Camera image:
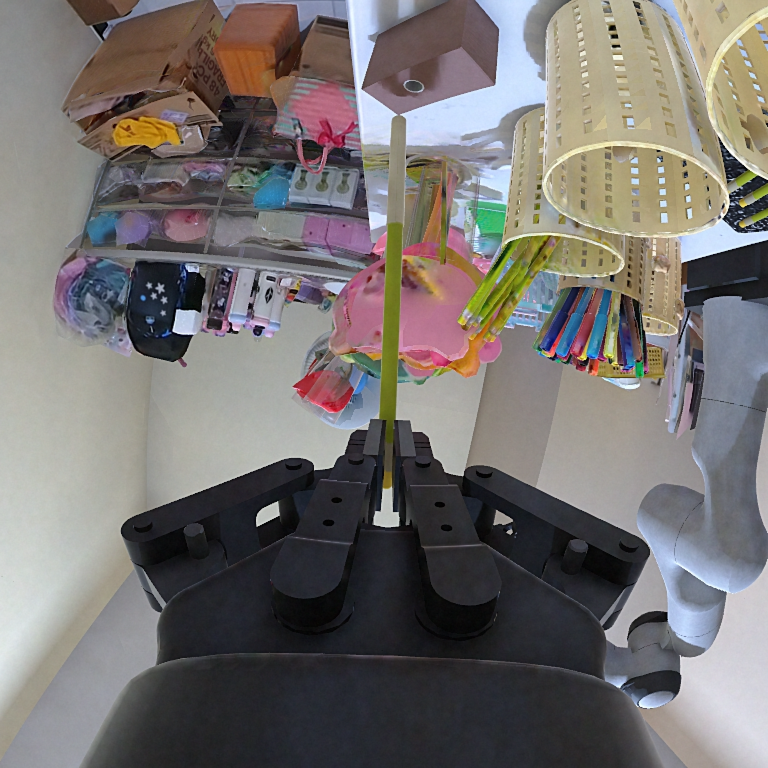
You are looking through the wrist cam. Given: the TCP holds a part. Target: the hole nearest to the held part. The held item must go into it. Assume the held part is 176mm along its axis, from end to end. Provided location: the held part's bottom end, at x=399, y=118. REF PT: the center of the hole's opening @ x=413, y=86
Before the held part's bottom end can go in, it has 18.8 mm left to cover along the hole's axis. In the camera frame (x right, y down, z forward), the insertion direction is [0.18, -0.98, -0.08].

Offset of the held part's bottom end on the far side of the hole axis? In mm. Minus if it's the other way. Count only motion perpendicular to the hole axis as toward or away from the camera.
6
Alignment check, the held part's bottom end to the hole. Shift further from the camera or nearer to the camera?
nearer
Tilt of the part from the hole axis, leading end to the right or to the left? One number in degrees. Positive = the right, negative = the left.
-7.4
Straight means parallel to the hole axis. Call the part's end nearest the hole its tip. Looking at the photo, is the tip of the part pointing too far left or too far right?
It's pointing too far left.
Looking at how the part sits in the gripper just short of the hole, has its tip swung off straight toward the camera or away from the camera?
Its tip has swung 5.3° away from the camera.
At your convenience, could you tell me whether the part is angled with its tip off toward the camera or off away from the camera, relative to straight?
Away
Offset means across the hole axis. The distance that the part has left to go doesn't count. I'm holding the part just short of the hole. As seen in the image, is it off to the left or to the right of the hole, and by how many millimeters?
To the left, 4 mm
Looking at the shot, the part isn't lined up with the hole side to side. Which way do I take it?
Right
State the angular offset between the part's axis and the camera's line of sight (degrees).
49.3°
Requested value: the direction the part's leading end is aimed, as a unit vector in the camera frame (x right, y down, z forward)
[0.04, -1.00, 0.00]
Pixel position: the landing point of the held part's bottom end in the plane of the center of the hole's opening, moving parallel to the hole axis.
x=405, y=92
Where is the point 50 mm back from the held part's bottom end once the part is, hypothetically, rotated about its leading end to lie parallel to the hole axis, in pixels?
x=381, y=202
